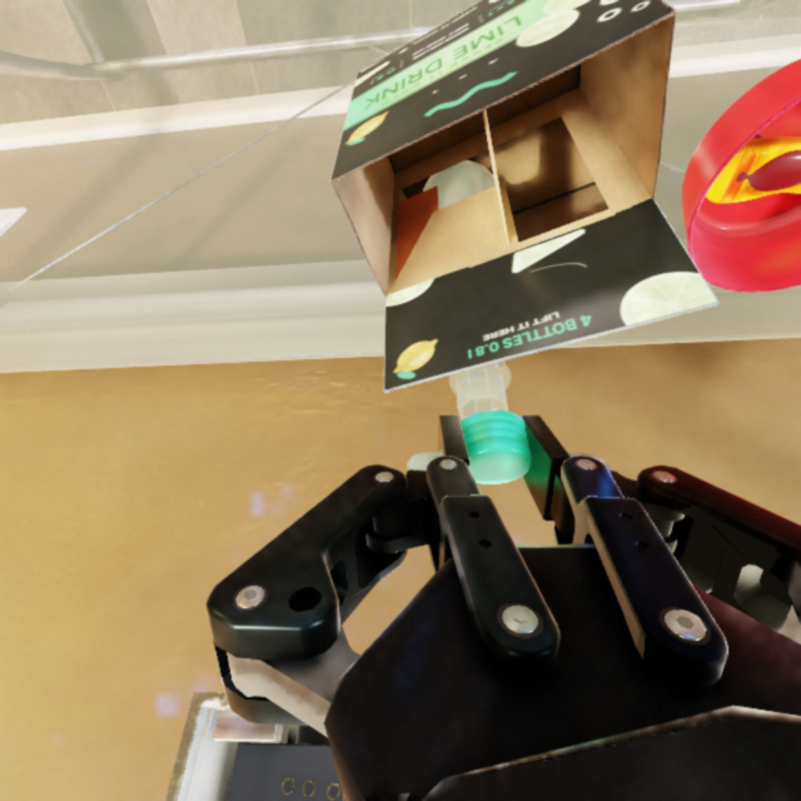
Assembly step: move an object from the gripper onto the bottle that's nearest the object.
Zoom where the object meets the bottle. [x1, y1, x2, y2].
[400, 360, 550, 510]
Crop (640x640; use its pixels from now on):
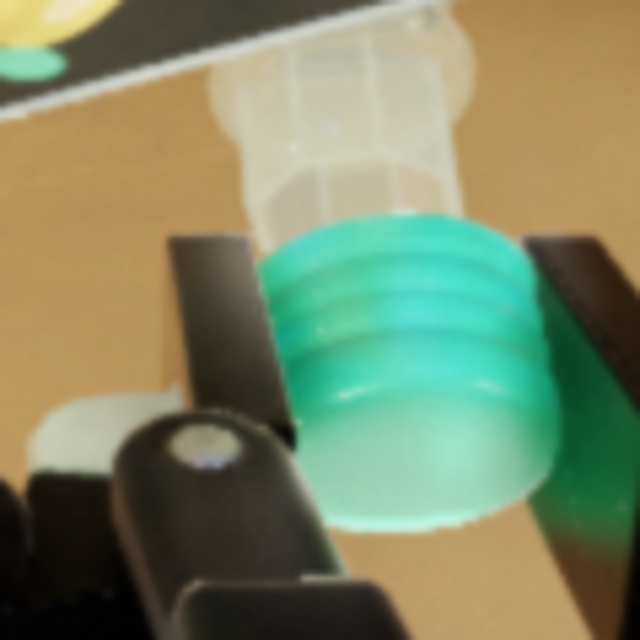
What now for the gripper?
Move the object 1.7 mm to the left and 4.3 mm further from the camera. Then guide it straight on.
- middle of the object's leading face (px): (383, 294)
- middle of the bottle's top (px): (355, 214)
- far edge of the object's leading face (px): (392, 372)
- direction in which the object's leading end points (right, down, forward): [0.00, -0.79, 0.61]
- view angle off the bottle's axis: 54.6°
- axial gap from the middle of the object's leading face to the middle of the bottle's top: 11.9 mm
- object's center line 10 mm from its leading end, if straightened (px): (395, 394)
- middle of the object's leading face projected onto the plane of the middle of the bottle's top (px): (370, 185)
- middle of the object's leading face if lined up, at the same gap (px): (367, 323)
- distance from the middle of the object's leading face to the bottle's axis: 4.6 mm
